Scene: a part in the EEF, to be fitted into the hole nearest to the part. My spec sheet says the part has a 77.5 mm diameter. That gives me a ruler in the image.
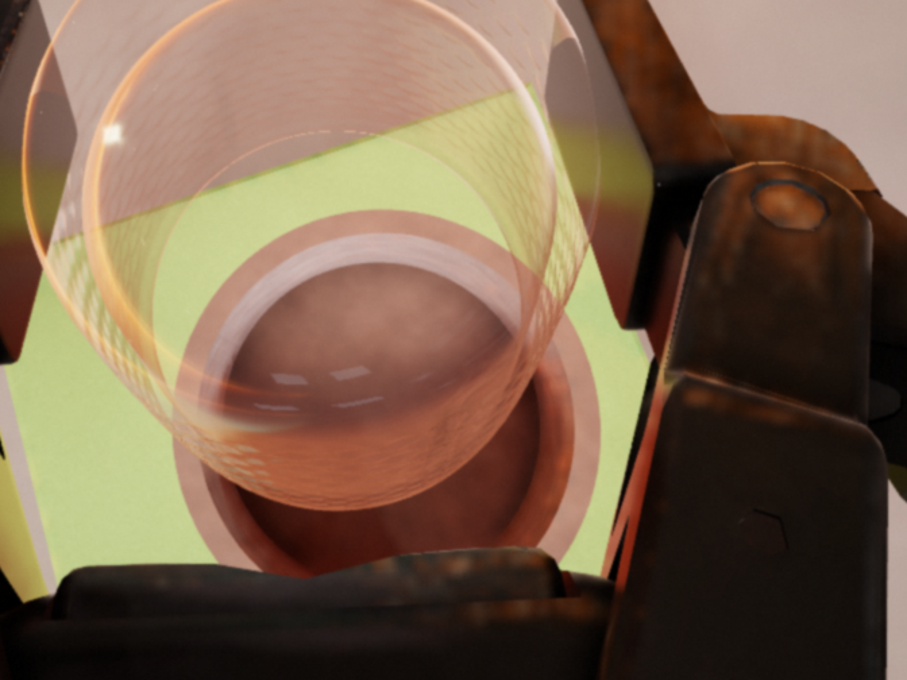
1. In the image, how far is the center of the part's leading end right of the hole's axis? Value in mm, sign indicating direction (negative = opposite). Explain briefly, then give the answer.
Leading end at [334, 303], hole at [383, 417]
Gap along the axis ≈ 15.5 mm
Pushed straight in, it lands at [336, 312]
Its miss has a component of 45.3 px left
Scale that way ≈ 4.75 px/mm
Offset = 45.3 / 4.75 = 9.5 mm
Answer: -9.5
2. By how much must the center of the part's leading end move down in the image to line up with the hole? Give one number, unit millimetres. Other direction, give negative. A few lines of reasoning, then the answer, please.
Leading end at [334, 303], hole at [383, 417]
Gap along the axis ≈ 15.5 mm
Pushed straight in, it lands at [336, 312]
Its miss has a component of 104.9 px up in the image
Scale that way ≈ 4.81 px/mm
Offset = 104.9 / 4.81 = 21.8 mm
Answer: 21.8
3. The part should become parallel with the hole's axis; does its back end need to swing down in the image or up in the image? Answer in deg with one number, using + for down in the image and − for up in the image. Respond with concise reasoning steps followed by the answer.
Leading end at [334, 303]
50 mm back along its center line: [323, 235]
If it were straight, that would be at [325, 260]
The difference has a component of 25.2 px up in the image
At about 6.73 px/mm, that's 25.2 / 6.73 = 3.7 mm
Its back end leans asin(3.7 / 50) = 4° that way, so its leading end points down in the image
Answer: 4
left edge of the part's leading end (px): [141, 305]
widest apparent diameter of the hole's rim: 389 px
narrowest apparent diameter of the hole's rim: 375 px
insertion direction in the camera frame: [0.06, 0.24, 0.97]
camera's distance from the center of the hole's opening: 19.9 cm
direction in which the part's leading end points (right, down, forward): [0.06, 0.31, 0.95]
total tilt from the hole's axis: 4°
